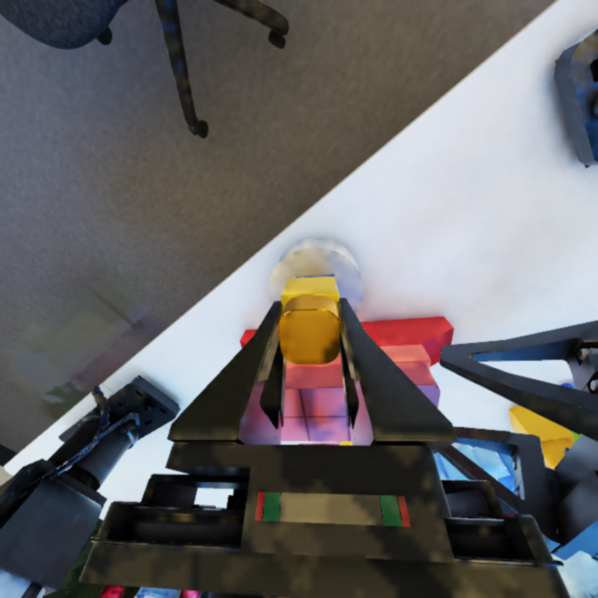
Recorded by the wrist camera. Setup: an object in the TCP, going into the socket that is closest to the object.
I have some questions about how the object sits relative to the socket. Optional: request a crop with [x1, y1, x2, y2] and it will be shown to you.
[220, 200, 400, 380]
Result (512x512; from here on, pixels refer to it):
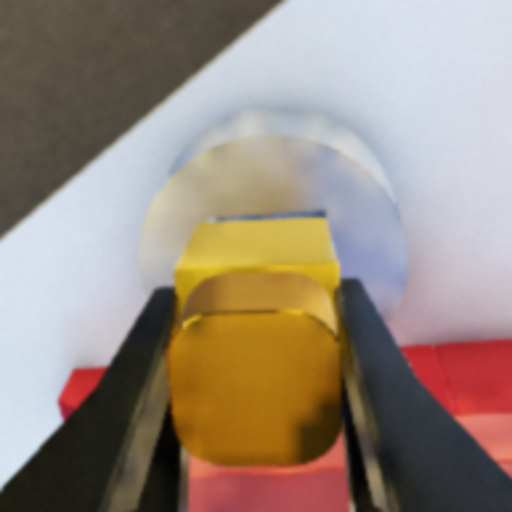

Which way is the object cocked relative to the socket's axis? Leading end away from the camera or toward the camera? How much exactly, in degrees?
Away, 9°

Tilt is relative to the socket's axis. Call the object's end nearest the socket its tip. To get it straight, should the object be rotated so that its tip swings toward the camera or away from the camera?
Toward the camera

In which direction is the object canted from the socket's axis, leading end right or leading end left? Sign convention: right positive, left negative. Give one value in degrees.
0

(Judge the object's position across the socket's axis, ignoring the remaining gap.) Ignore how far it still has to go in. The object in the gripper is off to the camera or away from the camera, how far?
To the camera, 5 mm.

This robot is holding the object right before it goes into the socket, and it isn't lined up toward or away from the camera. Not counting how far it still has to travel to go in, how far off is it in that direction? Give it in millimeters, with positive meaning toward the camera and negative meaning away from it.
+5 mm

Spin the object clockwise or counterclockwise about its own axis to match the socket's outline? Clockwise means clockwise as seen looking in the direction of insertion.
Counterclockwise

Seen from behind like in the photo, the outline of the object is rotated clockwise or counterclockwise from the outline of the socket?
clockwise

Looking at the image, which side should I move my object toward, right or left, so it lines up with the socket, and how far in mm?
Right, 2 mm

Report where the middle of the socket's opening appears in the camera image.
(271, 268)

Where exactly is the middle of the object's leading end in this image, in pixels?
(263, 281)

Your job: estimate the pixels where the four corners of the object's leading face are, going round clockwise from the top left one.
(196, 222), (326, 216), (328, 338), (205, 341)

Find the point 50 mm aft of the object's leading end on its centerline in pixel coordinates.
(256, 371)

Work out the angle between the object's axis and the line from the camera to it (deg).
18°

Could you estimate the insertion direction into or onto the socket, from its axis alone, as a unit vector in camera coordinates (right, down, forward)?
[0.09, -0.46, 0.88]

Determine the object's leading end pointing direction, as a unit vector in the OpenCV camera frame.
[0.08, -0.31, 0.95]

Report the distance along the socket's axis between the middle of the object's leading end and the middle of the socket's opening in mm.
18 mm

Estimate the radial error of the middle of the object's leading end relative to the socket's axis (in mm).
6 mm

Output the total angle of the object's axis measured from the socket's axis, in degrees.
9°
